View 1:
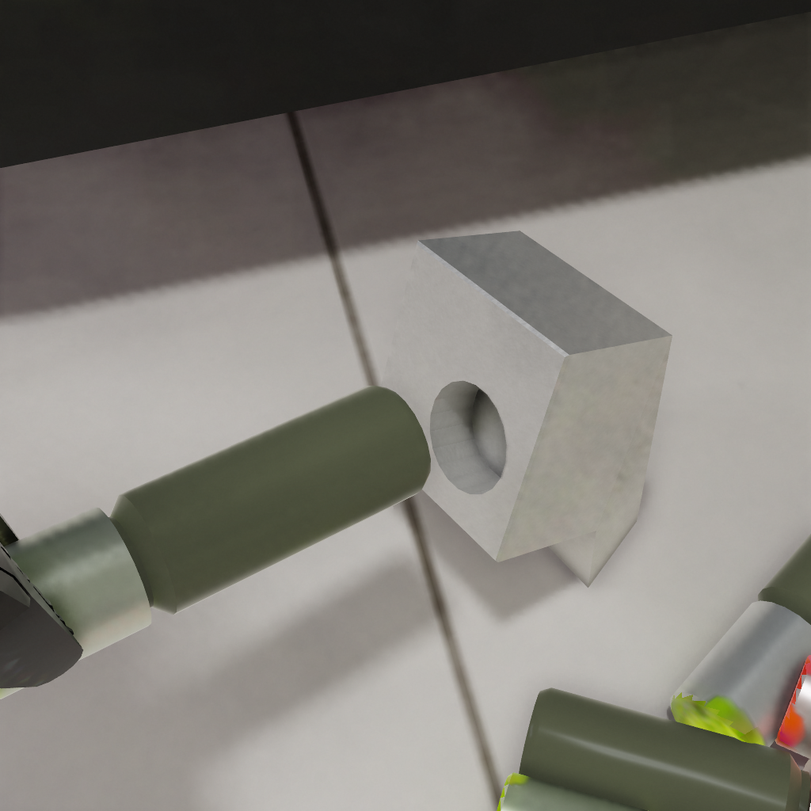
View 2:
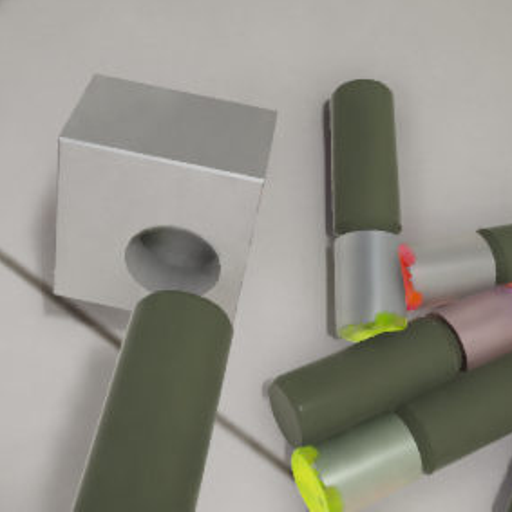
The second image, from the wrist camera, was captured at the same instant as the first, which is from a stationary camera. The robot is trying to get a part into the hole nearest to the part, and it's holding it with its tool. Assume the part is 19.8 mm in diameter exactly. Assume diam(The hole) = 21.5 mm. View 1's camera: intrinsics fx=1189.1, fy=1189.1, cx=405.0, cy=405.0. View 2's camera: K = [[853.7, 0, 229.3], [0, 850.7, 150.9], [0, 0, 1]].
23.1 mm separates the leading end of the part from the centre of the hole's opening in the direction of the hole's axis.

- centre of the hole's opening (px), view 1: (466, 438)
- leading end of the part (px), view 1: (400, 435)
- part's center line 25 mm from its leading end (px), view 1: (271, 496)
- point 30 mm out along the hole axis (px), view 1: (335, 468)
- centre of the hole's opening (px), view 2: (172, 263)
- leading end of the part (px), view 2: (185, 314)
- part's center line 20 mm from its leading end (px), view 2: (159, 412)
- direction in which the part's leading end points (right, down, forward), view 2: [0.19, -0.76, 0.63]
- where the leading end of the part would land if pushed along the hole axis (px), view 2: (205, 237)
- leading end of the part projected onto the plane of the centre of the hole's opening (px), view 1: (501, 413)

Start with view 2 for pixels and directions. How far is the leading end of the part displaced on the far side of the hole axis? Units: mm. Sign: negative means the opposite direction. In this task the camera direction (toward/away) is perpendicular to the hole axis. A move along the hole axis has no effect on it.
-10

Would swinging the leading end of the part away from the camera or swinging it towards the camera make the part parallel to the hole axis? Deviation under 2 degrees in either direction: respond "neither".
away

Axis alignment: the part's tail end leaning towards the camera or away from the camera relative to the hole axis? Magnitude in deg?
16 degrees away

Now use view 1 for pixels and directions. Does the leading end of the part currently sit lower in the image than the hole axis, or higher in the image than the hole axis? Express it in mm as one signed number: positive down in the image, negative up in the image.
-3
